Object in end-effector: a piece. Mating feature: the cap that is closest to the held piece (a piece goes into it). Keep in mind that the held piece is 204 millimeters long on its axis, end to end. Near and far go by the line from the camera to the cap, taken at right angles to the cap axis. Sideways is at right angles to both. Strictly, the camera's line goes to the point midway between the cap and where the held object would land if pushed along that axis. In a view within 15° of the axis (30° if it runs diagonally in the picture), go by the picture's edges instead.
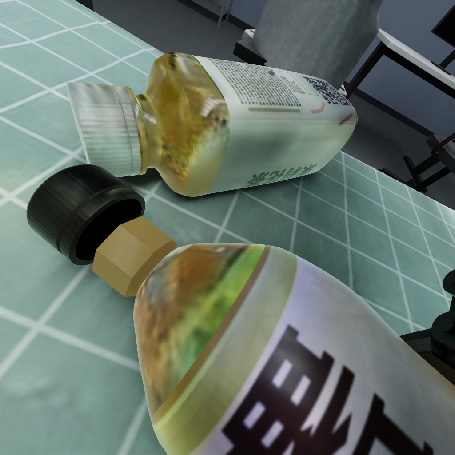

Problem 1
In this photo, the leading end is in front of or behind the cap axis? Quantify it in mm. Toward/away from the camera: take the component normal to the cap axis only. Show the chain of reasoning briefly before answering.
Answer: Leading end at [123, 244], cap at [112, 229]
Gap along the axis ≈ 4.8 mm
Pushed straight in, it lands at [113, 236]
Its miss has a component of 5.4 px away from the viewer
Scale that way ≈ 1.24 px/mm
Offset = 5.4 / 1.24 = 4.4 mm
Final answer: 4.4 mm behind

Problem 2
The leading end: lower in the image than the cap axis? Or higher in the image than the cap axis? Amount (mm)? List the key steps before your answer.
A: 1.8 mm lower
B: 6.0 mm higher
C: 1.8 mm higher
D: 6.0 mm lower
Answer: Leading end at [123, 244], cap at [112, 229]
Gap along the axis ≈ 4.8 mm
Pushed straight in, it lands at [113, 236]
Its miss has a component of 5.3 px toward the bottom of the picture
Scale that way ≈ 2.99 px/mm
Offset = 5.3 / 2.99 = 1.8 mm
Final answer: A

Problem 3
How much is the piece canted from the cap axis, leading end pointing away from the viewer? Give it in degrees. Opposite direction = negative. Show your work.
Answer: Leading end at [123, 244]
50 mm back along its center line: [234, 331]
If it were straight, that would be at [232, 330]
The difference has a component of 2.2 px toward the viewer
At about 0.71 px/mm, that's 2.2 / 0.71 = 3.1 mm
Its tail end leans asin(3.1 / 50) = 4° that way, so its leading end points away from the viewer
Final answer: +4

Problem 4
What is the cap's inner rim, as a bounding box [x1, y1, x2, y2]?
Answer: [76, 198, 141, 260]

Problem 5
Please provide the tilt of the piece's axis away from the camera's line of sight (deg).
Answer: 65
